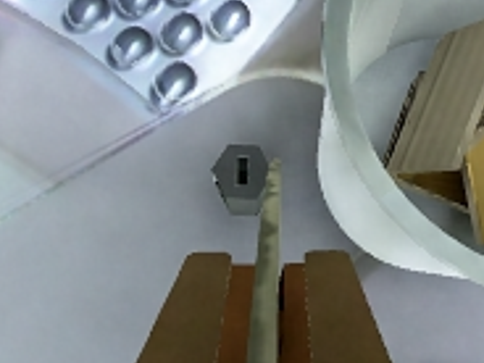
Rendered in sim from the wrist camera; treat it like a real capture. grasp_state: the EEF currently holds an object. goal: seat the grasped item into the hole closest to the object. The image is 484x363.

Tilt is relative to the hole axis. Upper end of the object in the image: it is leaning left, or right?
left
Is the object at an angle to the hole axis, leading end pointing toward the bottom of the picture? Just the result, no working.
no
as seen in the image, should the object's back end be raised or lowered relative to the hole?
it should be raised.
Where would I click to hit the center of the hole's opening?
(242, 171)
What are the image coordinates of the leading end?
(276, 161)
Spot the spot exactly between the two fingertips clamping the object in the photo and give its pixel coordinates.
(269, 314)
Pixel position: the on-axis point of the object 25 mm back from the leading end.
(274, 191)
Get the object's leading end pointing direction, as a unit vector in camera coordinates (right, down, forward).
[-0.01, -0.28, 0.96]
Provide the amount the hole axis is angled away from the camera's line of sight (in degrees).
10.3
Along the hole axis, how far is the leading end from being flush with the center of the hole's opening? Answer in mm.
Can't tell exactly from nearly end-on: probably 11 to 28 mm. A side view would settle it.
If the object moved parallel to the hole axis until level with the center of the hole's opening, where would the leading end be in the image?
(273, 178)
